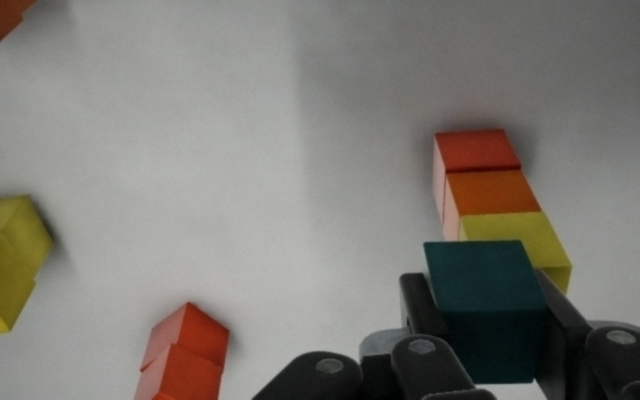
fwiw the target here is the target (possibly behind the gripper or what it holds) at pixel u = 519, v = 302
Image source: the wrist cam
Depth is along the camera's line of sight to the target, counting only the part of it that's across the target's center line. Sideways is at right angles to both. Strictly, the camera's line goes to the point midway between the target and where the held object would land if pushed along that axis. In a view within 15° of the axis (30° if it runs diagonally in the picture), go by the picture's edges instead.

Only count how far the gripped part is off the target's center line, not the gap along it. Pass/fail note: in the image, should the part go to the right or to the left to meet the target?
To the right

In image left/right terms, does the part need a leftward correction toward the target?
No

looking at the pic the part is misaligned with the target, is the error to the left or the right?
to the left

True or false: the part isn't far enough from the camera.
True

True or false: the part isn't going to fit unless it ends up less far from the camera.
False

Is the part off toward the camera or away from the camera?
toward the camera

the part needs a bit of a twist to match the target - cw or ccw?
ccw
